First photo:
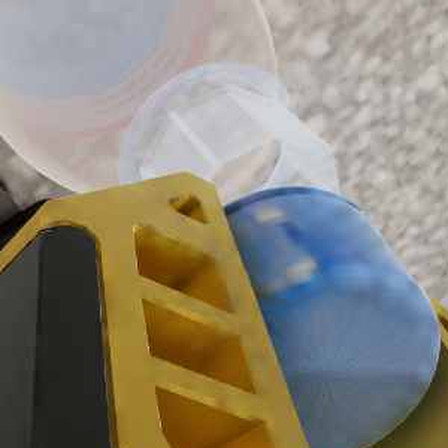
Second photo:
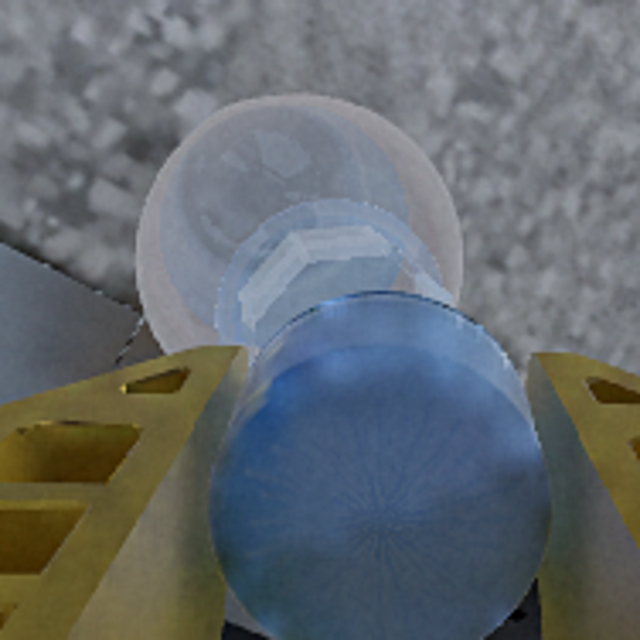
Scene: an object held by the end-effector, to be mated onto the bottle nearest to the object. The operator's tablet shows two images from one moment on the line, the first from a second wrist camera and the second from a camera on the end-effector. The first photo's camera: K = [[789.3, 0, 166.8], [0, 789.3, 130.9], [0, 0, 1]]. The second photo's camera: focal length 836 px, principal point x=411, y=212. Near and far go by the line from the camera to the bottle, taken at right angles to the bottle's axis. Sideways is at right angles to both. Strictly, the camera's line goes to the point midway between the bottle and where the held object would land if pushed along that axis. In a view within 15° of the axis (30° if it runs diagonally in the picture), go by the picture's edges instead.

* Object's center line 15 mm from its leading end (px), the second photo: x=380, y=498
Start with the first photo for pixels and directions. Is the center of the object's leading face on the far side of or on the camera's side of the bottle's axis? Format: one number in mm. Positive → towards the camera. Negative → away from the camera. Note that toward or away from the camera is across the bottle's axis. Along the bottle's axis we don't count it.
-4
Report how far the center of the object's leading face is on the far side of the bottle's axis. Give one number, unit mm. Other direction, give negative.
4
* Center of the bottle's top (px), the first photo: x=264, y=212
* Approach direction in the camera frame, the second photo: [-0.23, -0.12, 0.97]
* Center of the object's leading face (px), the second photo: x=383, y=431
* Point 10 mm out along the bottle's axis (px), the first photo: x=300, y=252
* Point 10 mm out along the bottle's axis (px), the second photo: x=370, y=378
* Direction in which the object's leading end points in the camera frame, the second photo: [-0.02, -0.15, 0.99]
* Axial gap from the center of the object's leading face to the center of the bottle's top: 8 mm
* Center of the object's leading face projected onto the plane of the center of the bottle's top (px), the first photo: x=249, y=253
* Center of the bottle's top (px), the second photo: x=354, y=352
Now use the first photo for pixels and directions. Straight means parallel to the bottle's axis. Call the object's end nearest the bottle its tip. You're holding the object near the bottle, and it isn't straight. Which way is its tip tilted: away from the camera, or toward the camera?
away
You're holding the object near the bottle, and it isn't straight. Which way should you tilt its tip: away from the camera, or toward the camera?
toward
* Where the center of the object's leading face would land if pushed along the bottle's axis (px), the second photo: x=370, y=407
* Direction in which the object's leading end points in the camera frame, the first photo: [-0.19, -0.41, 0.89]
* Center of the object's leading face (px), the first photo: x=274, y=285
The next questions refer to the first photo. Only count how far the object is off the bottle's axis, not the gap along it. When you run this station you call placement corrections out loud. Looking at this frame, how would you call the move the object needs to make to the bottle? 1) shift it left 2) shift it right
2
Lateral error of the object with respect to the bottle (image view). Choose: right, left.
Left
